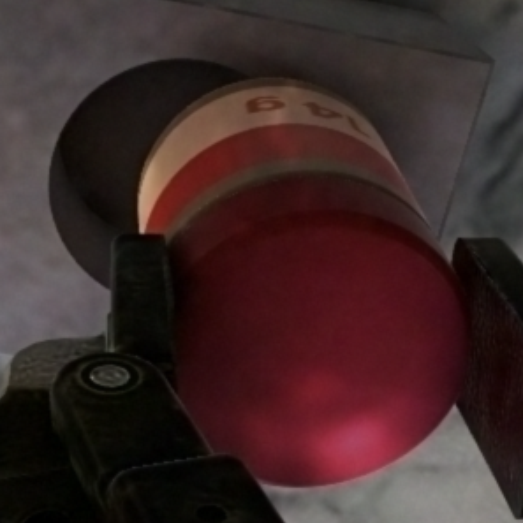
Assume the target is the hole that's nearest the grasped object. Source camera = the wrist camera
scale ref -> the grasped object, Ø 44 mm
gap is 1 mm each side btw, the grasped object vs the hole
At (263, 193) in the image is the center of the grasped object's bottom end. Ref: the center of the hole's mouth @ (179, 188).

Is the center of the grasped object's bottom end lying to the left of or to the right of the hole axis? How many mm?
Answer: right, 14.0 mm

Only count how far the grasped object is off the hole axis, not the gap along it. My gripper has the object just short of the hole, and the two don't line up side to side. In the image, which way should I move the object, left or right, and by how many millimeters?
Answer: Left, 14.0 mm

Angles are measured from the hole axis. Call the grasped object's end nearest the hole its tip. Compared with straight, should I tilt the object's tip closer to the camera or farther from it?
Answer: Farther from the camera.

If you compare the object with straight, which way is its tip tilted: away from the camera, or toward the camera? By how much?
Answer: Toward the camera, 6 degrees

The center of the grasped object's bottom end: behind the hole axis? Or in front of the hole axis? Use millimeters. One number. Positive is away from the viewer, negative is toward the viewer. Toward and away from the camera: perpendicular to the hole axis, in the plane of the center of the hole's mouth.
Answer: 3.3

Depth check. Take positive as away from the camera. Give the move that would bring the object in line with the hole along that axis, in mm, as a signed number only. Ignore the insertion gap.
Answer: -3.3
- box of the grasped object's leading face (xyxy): [140, 76, 387, 300]
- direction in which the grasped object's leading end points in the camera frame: [-0.04, -0.46, 0.89]
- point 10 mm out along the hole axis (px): (182, 208)
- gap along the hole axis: 2.9 mm
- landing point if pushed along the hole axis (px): (262, 188)
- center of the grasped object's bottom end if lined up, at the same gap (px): (180, 194)
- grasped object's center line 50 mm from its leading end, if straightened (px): (303, 317)
